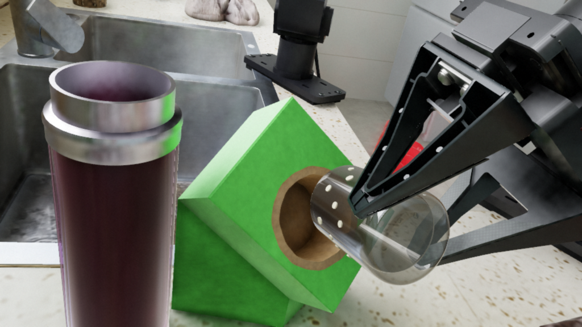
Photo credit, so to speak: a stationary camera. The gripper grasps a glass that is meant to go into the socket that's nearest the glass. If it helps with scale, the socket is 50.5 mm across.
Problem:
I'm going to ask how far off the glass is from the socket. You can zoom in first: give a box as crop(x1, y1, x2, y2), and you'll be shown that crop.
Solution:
crop(220, 77, 470, 327)
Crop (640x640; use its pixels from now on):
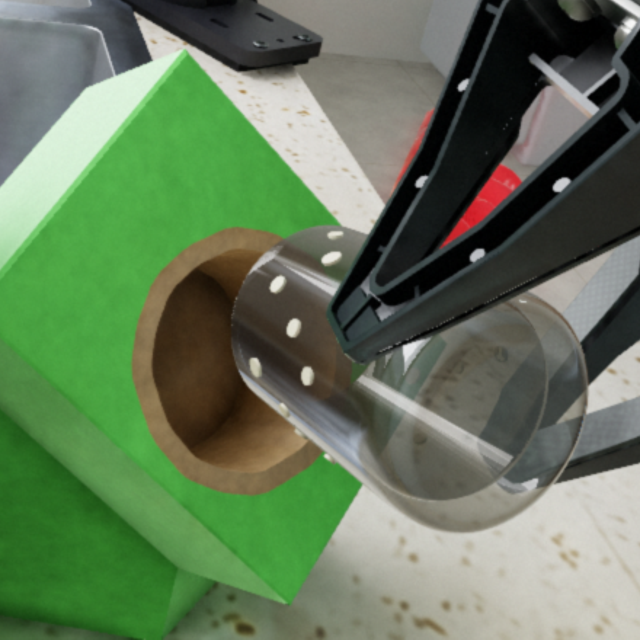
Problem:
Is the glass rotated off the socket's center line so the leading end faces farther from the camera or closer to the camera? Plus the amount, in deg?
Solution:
farther, 5 degrees
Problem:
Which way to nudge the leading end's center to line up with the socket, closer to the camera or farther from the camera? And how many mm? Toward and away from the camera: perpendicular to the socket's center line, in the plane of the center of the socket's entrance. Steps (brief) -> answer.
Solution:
Leading end at (313, 317), socket at (248, 359)
Gap along the axis ≈ 10.5 mm
Pushed straight in, it lands at (285, 317)
Its miss has a component of 36.6 px farther from the camera
Scale that way ≈ 3.57 px/mm
Offset = 36.6 / 3.57 = 10.3 mm
Answer: closer, 10.3 mm
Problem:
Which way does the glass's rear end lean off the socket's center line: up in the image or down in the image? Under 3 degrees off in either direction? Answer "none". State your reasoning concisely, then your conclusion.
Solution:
Leading end at (313, 317)
50 mm back along its center line: (451, 394)
If it were straight, that would be at (477, 314)
The difference has a component of 80.8 px down in the image
At about 5.41 px/mm, that's 80.8 / 5.41 = 14.9 mm
Its rear end leans asin(14.9 / 50) = 17° that way, so its leading end points up in the image
Answer: down
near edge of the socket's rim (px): (151, 360)
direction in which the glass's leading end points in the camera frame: [-0.41, -0.21, 0.89]
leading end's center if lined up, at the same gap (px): (276, 360)
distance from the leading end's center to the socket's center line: 14.1 mm
